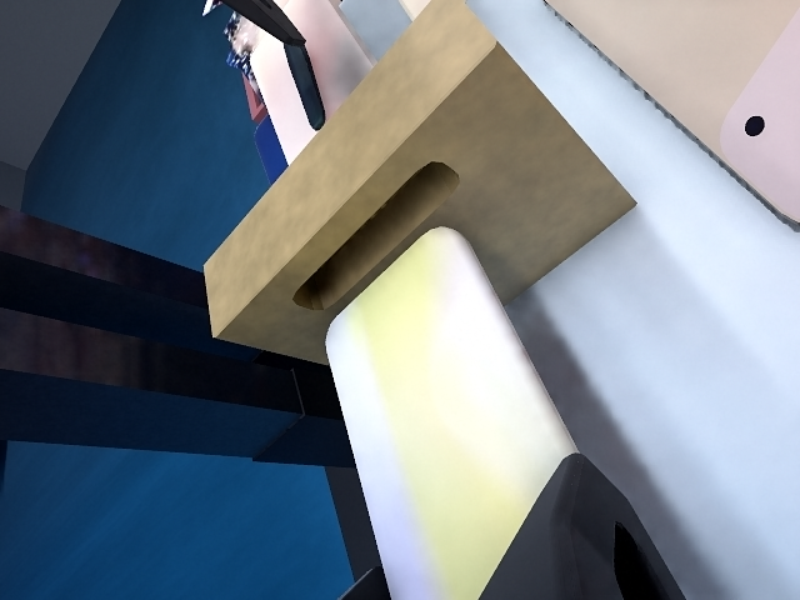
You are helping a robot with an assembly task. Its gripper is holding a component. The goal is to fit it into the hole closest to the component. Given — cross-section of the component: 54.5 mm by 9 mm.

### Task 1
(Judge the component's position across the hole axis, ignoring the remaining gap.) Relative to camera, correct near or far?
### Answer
Near
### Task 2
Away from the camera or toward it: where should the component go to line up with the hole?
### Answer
Toward it
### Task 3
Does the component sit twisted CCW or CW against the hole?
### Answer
It sits twisted 2° CCW.
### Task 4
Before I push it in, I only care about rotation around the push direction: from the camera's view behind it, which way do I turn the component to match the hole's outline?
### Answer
Clockwise
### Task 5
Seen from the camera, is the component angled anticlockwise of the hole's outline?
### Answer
Yes
